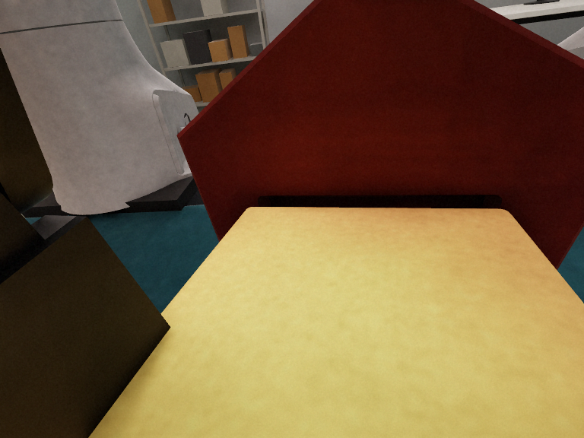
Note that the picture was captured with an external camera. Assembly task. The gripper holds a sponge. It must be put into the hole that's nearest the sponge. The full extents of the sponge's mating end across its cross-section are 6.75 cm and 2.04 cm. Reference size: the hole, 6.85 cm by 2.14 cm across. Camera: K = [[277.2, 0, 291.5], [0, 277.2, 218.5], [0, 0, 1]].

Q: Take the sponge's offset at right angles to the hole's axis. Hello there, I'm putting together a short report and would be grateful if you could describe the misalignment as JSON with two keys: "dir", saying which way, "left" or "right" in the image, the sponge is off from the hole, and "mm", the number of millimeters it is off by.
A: {"dir": "left", "mm": 1.0}
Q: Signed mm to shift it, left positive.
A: -1.0 mm
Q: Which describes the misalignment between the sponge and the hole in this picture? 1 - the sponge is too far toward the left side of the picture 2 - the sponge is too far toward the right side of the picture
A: 1
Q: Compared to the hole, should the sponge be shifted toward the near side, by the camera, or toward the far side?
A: Toward the far side, 1.9 mm.
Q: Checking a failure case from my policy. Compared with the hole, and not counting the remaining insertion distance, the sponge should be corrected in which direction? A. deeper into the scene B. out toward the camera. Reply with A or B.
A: A
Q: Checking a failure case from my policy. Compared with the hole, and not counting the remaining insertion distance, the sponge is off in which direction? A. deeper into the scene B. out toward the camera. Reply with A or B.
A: B
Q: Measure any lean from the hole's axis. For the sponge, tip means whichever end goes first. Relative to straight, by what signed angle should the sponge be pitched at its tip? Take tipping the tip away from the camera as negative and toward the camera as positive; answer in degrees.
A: +7°
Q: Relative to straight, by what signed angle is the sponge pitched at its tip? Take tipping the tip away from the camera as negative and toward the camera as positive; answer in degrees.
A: -7°
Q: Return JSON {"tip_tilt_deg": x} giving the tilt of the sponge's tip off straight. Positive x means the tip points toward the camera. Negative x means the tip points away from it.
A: {"tip_tilt_deg": -7}
